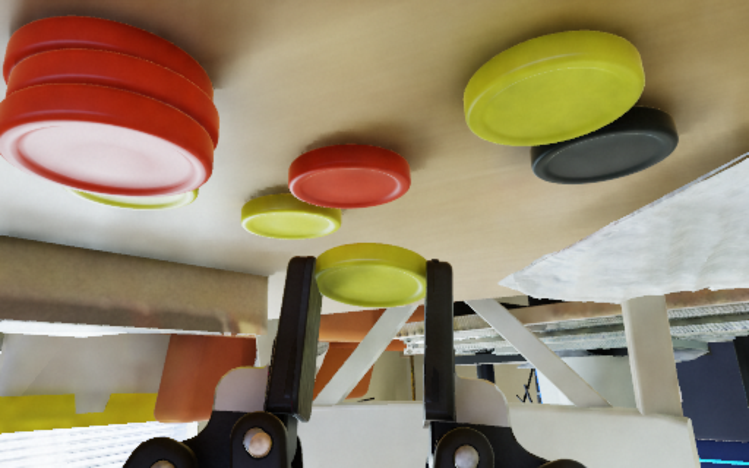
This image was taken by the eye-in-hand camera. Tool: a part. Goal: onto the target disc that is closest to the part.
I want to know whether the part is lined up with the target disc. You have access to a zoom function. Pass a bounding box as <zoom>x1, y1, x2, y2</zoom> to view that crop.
<zoom>260, 60, 550, 350</zoom>
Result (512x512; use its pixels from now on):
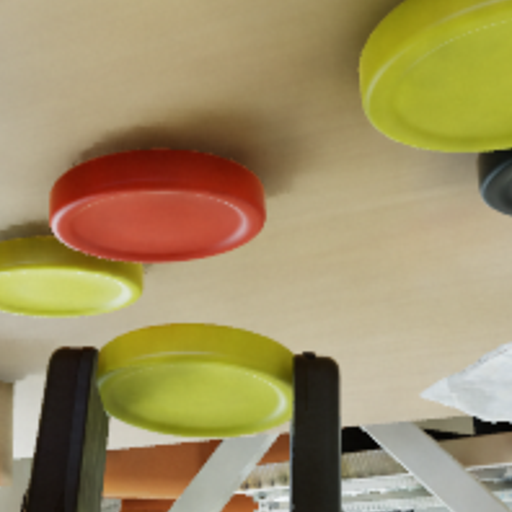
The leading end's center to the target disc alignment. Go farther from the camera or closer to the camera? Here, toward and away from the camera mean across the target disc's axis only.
Closer
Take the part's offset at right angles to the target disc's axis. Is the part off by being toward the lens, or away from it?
Away from the lens, 9.2 mm.
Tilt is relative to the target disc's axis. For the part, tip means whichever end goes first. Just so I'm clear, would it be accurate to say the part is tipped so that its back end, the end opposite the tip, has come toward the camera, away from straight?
Yes
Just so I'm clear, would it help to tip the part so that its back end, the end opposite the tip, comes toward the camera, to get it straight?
No
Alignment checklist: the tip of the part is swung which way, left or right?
right
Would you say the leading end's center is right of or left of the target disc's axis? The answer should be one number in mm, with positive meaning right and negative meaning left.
5.3
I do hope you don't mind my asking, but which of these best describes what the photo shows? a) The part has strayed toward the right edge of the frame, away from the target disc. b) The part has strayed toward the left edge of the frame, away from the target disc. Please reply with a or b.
a
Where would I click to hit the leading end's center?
[198, 368]
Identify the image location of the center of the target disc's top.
[158, 229]
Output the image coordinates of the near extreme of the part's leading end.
[201, 320]
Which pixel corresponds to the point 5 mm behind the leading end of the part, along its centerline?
[197, 399]
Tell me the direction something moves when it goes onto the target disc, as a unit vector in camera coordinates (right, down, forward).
[-0.04, -0.96, 0.28]
